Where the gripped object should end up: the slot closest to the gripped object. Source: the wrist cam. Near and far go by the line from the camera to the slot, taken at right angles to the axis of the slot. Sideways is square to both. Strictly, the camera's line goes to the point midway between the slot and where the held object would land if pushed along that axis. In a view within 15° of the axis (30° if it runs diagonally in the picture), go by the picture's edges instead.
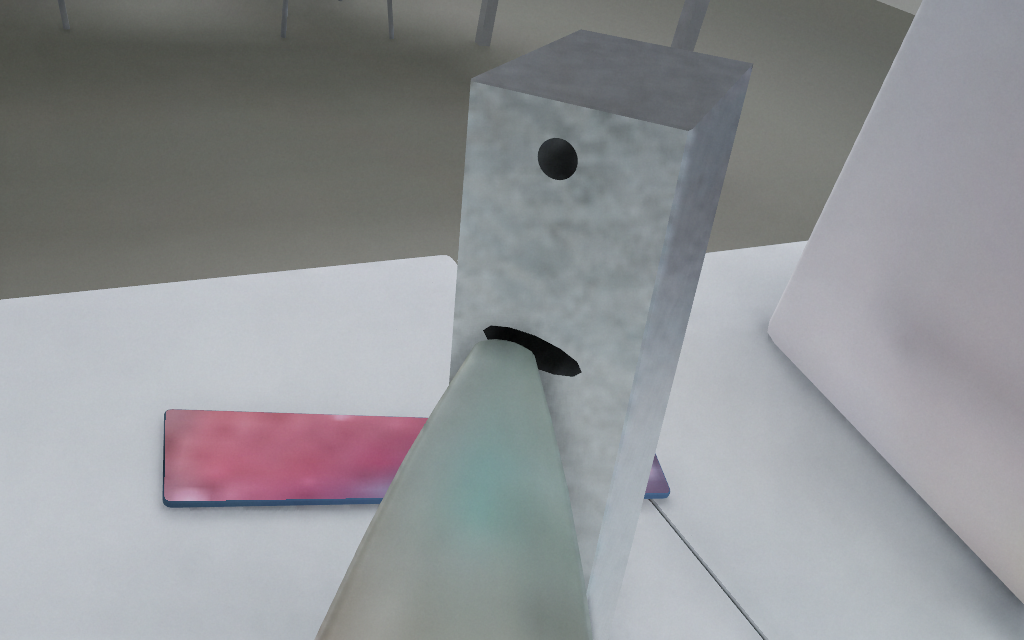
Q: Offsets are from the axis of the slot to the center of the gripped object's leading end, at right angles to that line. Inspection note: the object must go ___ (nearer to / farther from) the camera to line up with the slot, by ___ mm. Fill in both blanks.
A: Farther from, 0.9 mm

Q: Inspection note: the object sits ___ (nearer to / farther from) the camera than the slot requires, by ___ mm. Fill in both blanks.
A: Nearer to, 0.9 mm

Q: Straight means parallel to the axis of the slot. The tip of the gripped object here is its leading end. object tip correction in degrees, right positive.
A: 17.7

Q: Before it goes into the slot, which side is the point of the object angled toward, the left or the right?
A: It's angled toward the left.

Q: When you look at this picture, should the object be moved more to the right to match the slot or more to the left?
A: right
